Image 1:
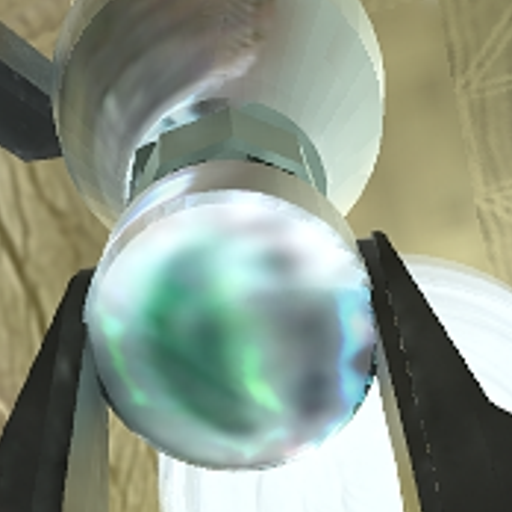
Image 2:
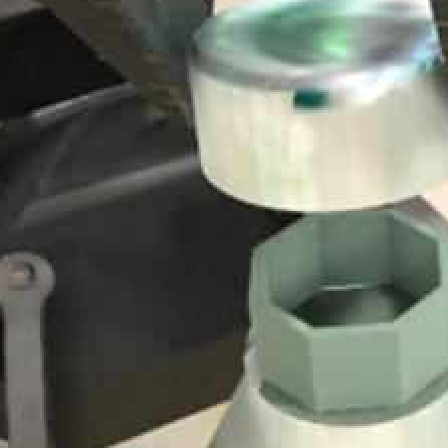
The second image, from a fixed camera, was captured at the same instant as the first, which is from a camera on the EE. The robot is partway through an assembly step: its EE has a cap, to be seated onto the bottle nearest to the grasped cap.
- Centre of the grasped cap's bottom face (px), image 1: [233, 289]
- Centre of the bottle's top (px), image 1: [230, 231]
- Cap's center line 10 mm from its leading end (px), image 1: [232, 324]
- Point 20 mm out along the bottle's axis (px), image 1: [239, 311]
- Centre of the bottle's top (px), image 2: [352, 267]
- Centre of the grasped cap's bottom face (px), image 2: [340, 151]
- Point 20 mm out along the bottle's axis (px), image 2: [340, 123]
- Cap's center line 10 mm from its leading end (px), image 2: [333, 67]
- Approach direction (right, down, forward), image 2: [-0.01, 0.83, 0.55]
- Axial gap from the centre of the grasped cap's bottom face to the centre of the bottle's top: 1.60 cm
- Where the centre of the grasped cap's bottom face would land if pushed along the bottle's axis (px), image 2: [349, 264]
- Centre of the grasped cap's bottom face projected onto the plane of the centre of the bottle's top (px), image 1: [226, 228]
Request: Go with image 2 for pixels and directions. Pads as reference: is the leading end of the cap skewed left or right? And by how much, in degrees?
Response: 0°
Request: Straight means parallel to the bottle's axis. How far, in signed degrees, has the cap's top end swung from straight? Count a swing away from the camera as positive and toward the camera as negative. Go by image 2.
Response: +9°
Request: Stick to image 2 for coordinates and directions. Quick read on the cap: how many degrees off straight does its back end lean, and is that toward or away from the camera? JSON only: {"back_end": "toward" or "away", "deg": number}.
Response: {"back_end": "away", "deg": 9}
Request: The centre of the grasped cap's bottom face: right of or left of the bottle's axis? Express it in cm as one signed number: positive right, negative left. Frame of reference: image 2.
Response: -0.03
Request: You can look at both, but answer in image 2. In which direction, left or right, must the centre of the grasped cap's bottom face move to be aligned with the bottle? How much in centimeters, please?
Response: Right, 0.03 cm
